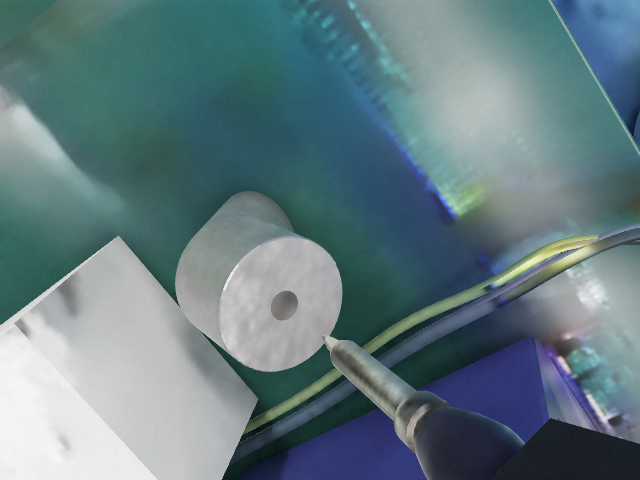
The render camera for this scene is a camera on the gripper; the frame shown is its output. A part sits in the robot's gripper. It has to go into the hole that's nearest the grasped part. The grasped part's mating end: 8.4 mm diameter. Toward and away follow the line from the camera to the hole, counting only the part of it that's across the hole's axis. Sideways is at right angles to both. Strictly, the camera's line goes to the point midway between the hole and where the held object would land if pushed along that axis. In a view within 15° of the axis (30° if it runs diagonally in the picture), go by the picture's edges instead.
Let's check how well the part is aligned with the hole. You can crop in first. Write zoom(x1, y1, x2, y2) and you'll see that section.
zoom(240, 250, 420, 430)
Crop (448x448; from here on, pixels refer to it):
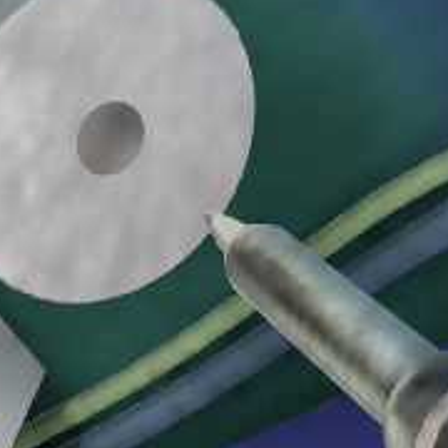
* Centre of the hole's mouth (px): x=110, y=138
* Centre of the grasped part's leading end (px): x=205, y=213
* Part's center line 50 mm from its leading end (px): x=398, y=377
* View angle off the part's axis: 28 deg
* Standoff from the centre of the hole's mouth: 0.0256 m
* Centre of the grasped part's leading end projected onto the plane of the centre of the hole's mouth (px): x=100, y=149
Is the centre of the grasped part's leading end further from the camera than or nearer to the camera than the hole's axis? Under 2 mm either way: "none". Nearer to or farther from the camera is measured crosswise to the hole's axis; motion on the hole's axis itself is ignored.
none
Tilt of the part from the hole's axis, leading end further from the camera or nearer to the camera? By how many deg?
Further, 11 deg
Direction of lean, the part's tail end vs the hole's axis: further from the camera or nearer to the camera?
Nearer
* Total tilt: 12 deg
